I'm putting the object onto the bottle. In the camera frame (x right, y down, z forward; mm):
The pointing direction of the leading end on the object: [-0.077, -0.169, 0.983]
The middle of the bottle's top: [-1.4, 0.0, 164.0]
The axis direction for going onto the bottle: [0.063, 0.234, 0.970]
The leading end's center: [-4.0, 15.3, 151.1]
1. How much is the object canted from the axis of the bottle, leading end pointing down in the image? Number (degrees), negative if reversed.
-23
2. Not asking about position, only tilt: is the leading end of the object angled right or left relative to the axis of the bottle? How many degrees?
left, 8 degrees
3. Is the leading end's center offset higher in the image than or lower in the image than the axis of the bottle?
lower
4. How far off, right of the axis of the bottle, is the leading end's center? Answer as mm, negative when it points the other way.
-2
